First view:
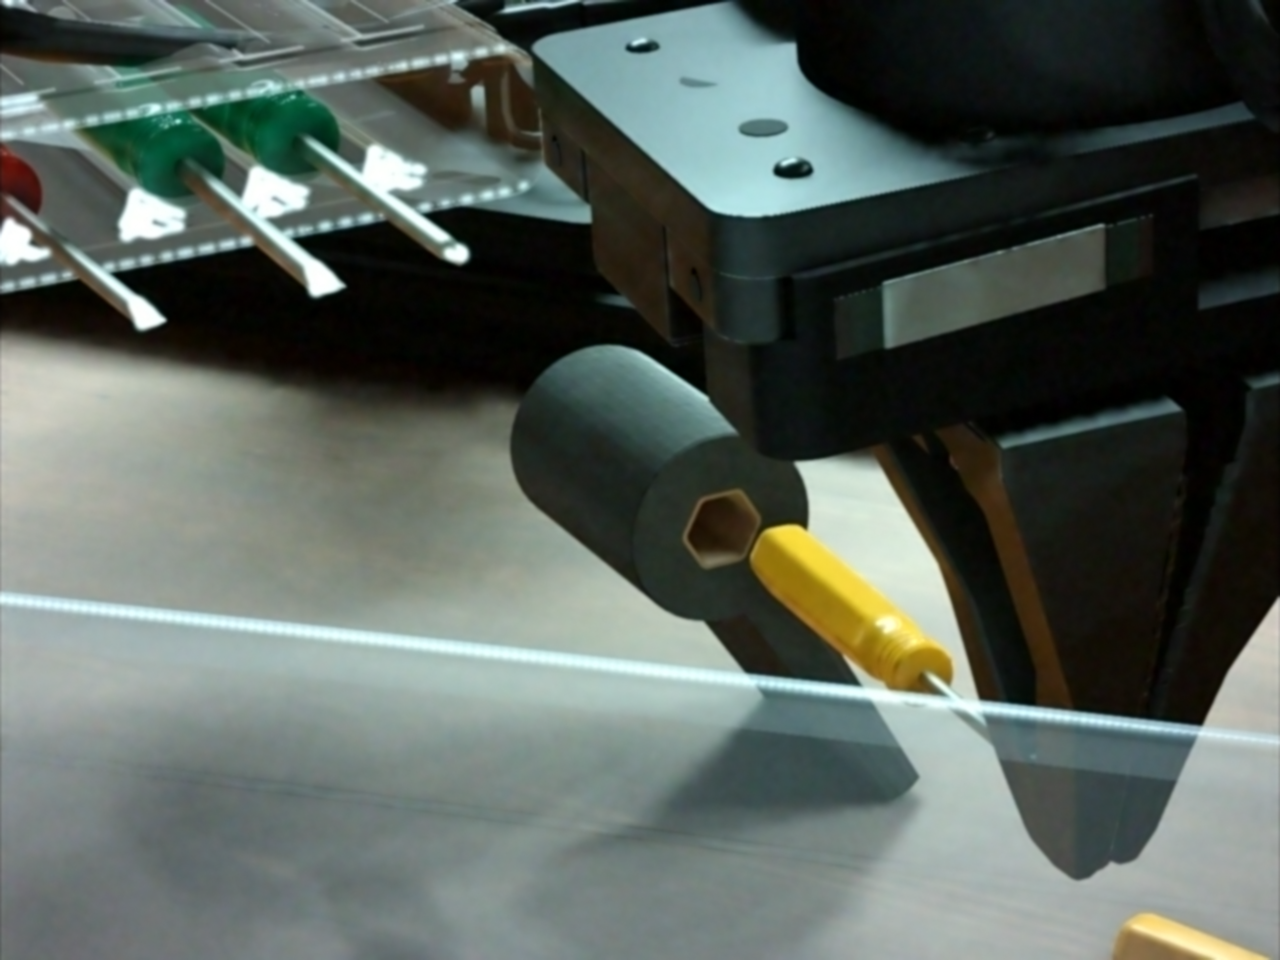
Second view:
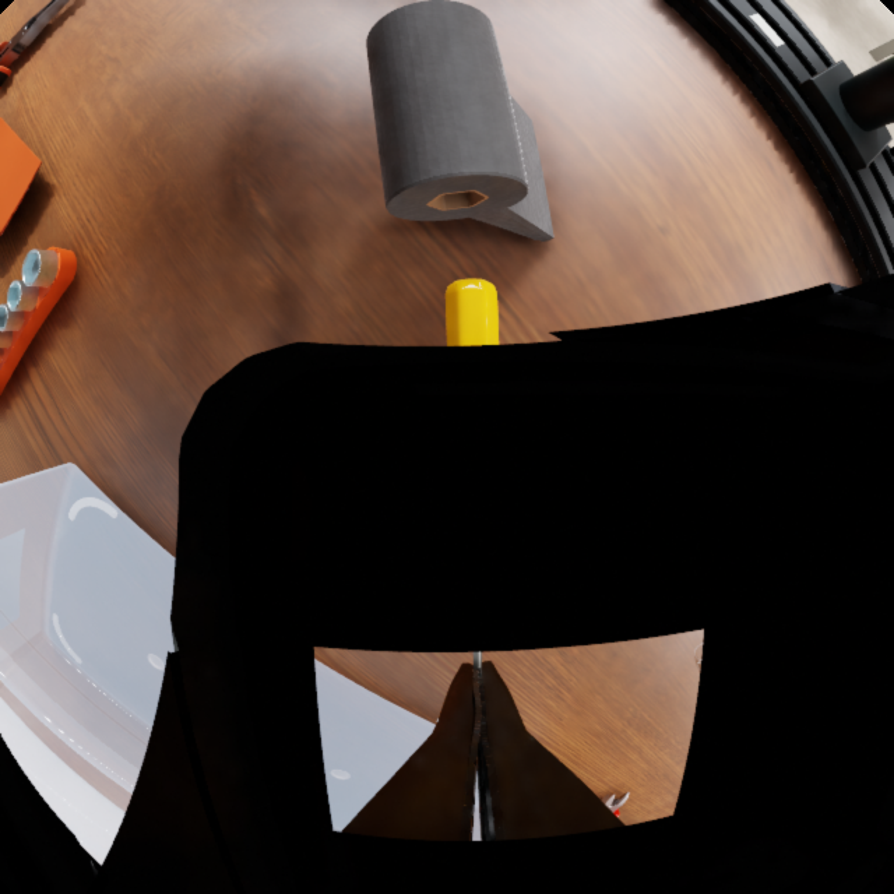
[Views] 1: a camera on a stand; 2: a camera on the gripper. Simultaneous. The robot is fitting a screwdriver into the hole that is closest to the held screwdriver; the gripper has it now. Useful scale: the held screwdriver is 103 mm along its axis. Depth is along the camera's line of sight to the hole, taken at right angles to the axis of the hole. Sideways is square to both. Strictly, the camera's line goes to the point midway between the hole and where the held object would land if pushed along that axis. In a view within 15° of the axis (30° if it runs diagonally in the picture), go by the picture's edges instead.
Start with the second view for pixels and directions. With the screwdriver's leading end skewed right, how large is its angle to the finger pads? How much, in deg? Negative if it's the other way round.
-0.2
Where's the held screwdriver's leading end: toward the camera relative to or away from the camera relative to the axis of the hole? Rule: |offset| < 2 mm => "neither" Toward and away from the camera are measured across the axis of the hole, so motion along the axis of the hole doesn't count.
toward
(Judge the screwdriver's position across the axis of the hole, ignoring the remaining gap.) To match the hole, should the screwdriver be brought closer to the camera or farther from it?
Farther
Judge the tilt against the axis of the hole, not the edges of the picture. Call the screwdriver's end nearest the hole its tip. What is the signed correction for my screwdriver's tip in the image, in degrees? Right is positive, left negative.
-5.5°
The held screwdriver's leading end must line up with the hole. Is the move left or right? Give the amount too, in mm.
0 mm
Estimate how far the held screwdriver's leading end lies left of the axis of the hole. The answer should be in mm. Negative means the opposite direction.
0
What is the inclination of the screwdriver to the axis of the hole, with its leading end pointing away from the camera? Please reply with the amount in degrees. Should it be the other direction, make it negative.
+3.4
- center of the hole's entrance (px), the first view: (722, 529)
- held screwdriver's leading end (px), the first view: (777, 552)
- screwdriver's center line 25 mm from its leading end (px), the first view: (844, 608)
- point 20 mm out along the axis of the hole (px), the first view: (785, 575)
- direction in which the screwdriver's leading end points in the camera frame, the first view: [-0.33, -0.29, 0.90]
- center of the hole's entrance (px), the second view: (457, 200)
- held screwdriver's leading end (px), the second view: (470, 279)
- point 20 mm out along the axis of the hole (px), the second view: (471, 294)
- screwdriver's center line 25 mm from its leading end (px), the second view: (474, 407)
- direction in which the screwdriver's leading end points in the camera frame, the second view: [-0.03, -0.98, -0.20]
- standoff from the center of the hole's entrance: 17 mm
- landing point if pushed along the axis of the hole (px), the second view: (458, 196)
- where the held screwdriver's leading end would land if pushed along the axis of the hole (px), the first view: (722, 512)
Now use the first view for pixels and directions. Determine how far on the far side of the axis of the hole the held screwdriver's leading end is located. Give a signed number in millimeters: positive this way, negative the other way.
-2
